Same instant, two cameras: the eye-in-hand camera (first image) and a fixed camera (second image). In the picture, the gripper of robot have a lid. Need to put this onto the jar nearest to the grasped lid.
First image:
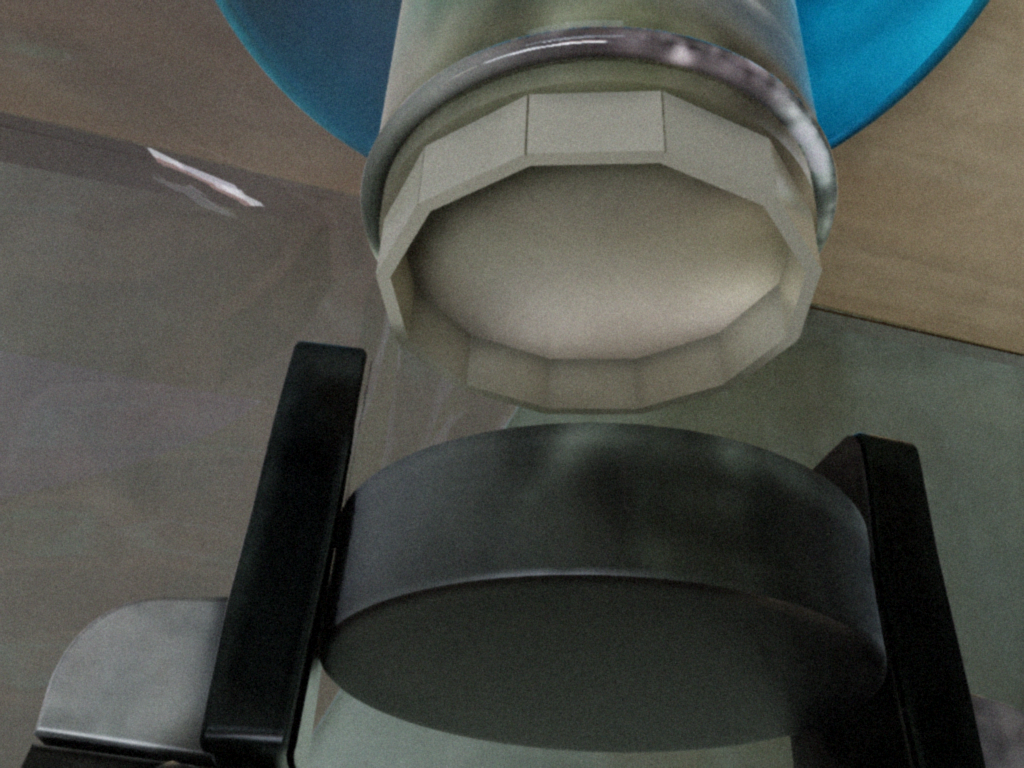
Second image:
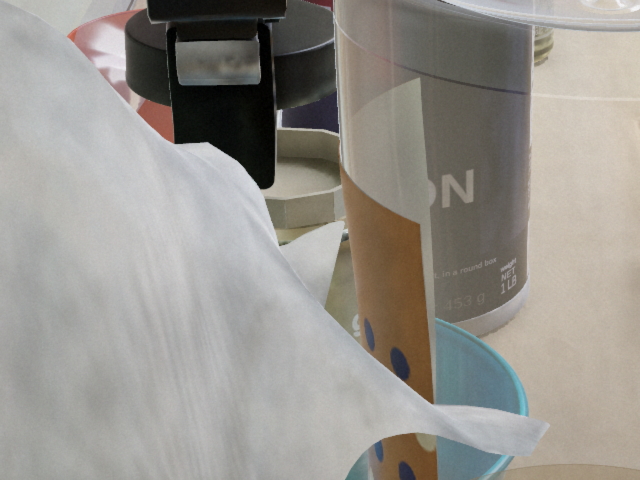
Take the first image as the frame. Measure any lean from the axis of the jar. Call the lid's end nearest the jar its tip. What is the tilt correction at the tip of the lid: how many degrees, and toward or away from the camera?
2.7° toward the camera

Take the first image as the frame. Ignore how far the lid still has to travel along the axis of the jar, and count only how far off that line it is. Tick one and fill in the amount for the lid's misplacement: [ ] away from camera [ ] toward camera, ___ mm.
Away from camera, 10.0 mm

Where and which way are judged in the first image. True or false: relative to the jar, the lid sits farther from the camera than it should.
True

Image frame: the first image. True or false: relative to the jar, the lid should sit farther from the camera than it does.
False
